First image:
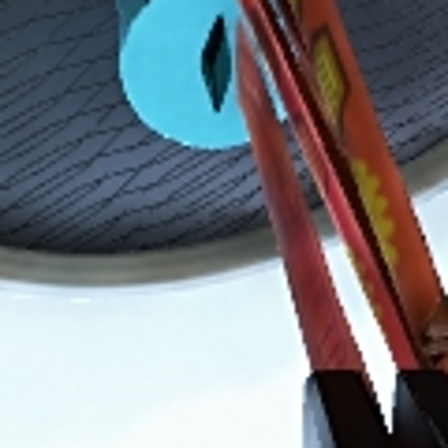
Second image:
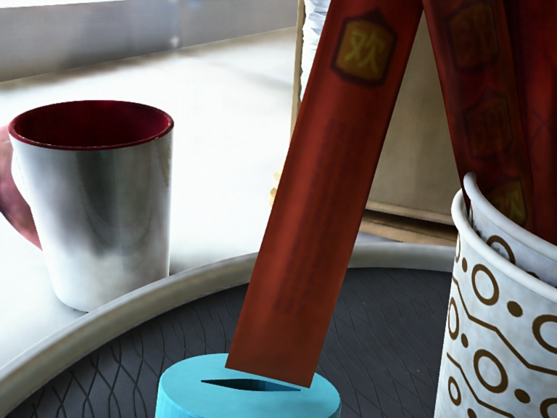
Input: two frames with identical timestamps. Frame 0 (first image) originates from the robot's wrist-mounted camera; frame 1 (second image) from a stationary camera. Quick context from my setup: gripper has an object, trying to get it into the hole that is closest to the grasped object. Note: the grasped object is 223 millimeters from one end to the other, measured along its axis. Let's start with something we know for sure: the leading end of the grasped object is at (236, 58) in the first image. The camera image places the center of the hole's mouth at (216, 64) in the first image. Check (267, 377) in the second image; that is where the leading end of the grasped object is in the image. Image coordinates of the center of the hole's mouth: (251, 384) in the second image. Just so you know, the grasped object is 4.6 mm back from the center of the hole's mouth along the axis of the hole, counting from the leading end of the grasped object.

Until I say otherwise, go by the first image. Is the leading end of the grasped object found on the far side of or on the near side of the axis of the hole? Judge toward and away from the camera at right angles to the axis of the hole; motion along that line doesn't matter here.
Near side
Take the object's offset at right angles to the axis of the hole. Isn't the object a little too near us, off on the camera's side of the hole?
Yes
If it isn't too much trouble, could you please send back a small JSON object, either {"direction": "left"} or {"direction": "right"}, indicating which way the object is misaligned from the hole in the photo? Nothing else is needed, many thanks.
{"direction": "right"}
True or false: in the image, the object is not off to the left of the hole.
True
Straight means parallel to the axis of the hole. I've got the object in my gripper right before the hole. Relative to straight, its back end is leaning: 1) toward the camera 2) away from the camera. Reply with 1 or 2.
1
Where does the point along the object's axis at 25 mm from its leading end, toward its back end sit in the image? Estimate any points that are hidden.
(245, 87)
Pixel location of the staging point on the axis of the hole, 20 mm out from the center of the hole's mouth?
(220, 97)
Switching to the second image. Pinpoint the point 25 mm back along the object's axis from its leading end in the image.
(291, 295)
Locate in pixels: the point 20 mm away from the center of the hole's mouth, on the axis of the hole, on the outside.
(259, 319)
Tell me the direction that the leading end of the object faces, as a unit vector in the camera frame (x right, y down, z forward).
[-0.28, 0.96, 0.04]
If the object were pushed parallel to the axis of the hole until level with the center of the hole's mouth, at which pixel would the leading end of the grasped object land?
(265, 393)
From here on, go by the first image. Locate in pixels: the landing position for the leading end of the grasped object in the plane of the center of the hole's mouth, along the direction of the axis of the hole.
(235, 51)
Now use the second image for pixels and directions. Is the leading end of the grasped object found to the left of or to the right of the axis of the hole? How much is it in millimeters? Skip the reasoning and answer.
4 mm right
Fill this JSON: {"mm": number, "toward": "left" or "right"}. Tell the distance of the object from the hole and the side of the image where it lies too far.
{"mm": 4, "toward": "right"}
